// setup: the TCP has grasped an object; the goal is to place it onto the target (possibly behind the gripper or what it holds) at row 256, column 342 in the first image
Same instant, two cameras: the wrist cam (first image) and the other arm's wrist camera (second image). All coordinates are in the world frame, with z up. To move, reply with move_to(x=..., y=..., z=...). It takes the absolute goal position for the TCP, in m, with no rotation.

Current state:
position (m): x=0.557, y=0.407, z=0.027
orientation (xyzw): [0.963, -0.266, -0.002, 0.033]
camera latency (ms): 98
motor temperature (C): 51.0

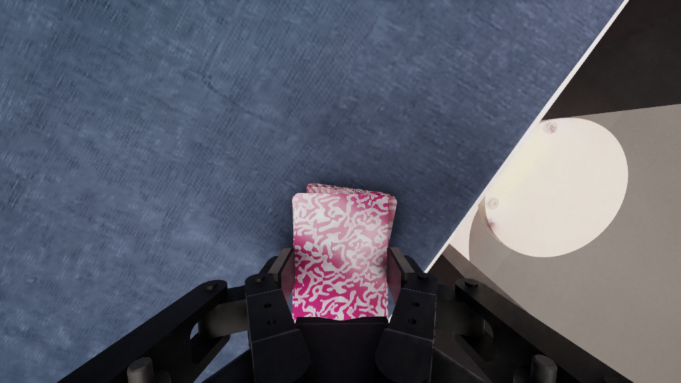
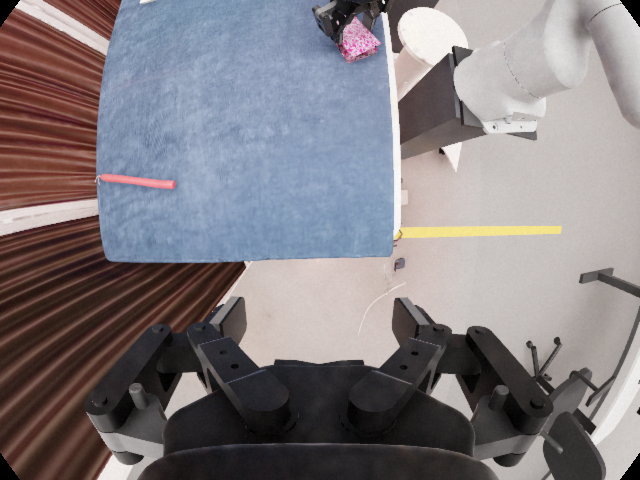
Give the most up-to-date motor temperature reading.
51.0 C
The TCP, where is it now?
x=0.557, y=0.407, z=0.027
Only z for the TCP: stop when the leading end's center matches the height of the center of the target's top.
move_to(x=0.557, y=0.407, z=0.021)
